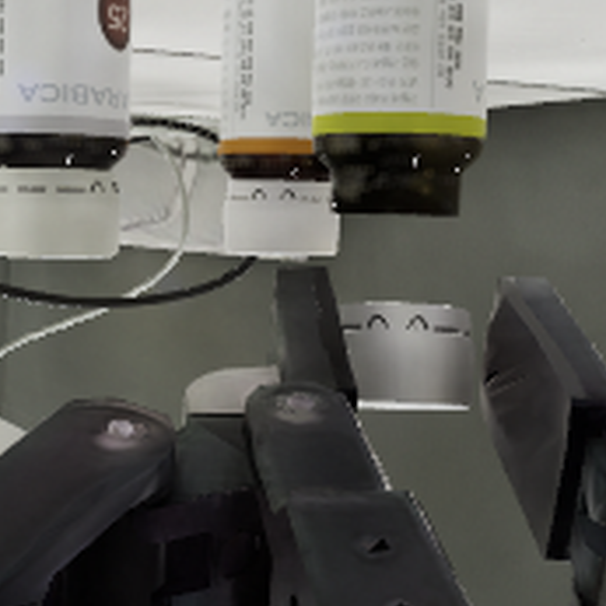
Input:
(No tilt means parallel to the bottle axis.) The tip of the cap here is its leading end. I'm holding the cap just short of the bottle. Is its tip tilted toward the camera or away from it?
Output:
Away from the camera.
